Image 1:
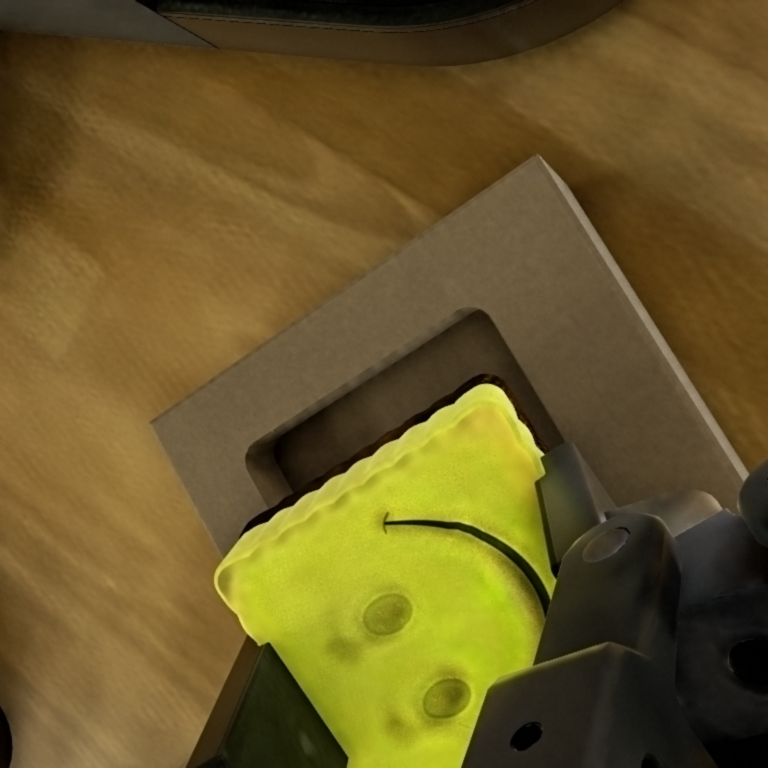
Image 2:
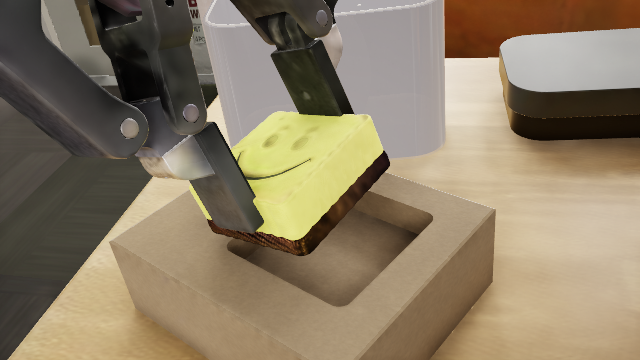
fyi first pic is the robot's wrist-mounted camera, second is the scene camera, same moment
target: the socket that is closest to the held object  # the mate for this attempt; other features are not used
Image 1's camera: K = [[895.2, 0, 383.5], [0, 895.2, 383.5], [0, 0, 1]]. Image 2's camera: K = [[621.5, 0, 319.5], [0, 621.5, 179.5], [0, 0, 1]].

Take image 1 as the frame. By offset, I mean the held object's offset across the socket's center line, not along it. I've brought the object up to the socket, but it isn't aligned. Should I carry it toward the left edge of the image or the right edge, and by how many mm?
The left edge, 7 mm
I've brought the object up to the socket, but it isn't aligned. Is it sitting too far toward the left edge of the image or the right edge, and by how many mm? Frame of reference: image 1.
The right edge, 7 mm
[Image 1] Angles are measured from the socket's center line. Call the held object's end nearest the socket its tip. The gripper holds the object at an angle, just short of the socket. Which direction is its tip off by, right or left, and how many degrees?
Left, 13 degrees
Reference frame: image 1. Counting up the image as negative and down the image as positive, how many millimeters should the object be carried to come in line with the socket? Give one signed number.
-8 mm
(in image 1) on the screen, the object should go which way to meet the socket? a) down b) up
b
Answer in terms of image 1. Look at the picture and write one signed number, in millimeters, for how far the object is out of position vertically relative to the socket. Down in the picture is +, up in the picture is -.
+8 mm
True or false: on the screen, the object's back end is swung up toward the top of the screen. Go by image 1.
False
